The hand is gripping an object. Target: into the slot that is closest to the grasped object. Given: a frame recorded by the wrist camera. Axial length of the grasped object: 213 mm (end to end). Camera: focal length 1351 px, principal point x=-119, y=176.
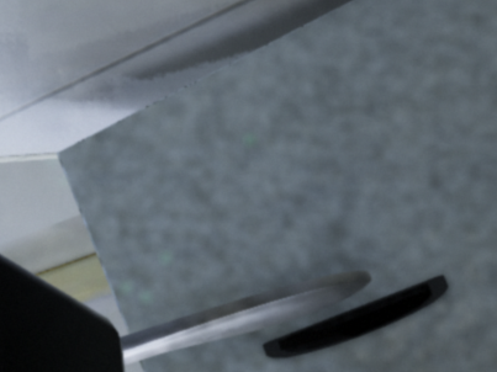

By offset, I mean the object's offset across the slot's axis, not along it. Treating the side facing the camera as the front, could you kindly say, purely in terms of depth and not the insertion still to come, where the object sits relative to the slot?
Behind it
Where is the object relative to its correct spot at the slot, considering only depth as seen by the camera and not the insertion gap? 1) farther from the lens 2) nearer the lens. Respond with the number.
1
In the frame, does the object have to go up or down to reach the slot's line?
It has to go down in the frame.
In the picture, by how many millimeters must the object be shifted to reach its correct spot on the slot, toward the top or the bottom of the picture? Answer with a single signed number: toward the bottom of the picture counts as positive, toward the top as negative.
+4 mm
